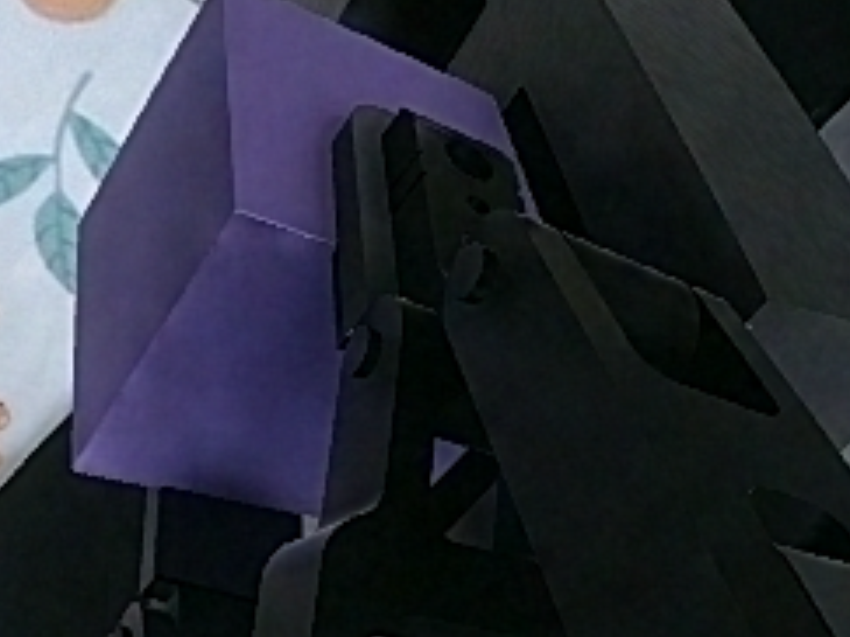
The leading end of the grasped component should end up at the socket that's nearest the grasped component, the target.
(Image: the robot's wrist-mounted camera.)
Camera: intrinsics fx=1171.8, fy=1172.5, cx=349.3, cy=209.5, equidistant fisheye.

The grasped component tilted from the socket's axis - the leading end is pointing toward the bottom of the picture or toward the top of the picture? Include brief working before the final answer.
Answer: Leading end at [448, 310]
50 mm back along its center line: [142, 218]
If it were straight, that would be at [134, 241]
The difference has a component of 24.2 px toward the top of the picture
At about 7.36 px/mm, that's 24.2 / 7.36 = 3.3 mm
Its back end leans asin(3.3 / 50) = 4° that way, so its leading end points toward the bottom of the picture
So: Down
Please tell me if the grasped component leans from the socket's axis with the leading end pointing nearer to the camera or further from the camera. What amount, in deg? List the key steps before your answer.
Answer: If it were straight, the grasped component would be seen about 60° from end-on
It's seen about 59° from end-on
Its back end leans 60 - 59 = 1° nearer to the camera, so its leading end points further from the camera
So: 1 degree further
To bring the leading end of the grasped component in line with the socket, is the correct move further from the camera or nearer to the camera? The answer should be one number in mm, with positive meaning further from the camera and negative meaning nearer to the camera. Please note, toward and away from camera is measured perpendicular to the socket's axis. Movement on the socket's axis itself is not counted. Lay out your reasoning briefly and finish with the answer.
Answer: Leading end at [448, 310], socket at [476, 318]
Gap along the axis ≈ 5.1 mm
Pushed straight in, it lands at [476, 316]
Its miss has a component of 0.9 px further from the camera
Scale that way ≈ 3.36 px/mm
Offset = 0.9 / 3.36 = 0.3 mm
So: -0.3
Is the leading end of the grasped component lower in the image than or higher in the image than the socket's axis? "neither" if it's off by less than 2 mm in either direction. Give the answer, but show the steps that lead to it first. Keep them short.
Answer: Leading end at [448, 310], socket at [476, 318]
Gap along the axis ≈ 5.1 mm
Pushed straight in, it lands at [476, 316]
Its miss has a component of 1.3 px toward the top of the picture
Scale that way ≈ 6.47 px/mm
Offset = 1.3 / 6.47 = 0.2 mm
So: neither
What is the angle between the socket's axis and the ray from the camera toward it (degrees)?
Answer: 59
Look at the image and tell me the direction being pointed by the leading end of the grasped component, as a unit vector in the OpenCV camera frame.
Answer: [0.86, 0.28, 0.41]
